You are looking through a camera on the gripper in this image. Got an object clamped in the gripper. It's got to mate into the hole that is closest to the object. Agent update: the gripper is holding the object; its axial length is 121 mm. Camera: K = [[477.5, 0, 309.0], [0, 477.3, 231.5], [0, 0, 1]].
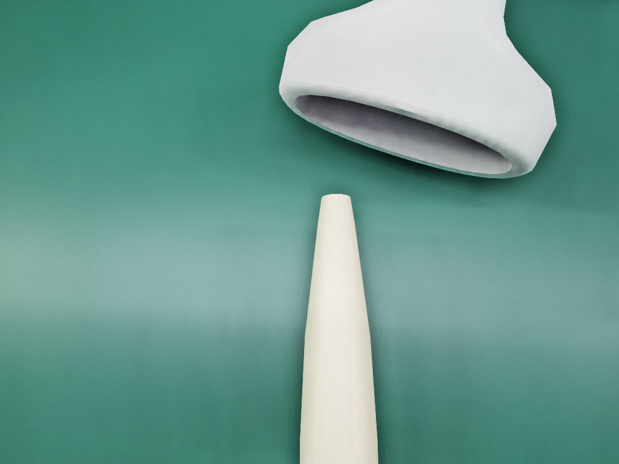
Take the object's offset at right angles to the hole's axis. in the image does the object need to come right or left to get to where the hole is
right
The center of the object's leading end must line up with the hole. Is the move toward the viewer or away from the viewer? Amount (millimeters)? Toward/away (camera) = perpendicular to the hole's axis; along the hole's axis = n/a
0.4 mm away
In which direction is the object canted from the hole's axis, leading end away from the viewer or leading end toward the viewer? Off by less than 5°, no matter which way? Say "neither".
neither
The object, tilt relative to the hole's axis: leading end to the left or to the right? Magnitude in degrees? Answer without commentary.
20° left
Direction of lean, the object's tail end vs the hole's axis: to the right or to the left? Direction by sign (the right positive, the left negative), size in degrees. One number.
20
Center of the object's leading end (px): (335, 197)
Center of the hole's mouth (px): (398, 135)
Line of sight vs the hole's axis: 67°
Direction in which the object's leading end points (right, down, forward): [0.00, -0.98, 0.19]
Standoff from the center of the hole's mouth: 8.2 mm
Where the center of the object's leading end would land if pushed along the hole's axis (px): (364, 121)
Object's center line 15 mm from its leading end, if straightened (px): (279, 348)
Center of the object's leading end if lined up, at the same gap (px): (371, 211)
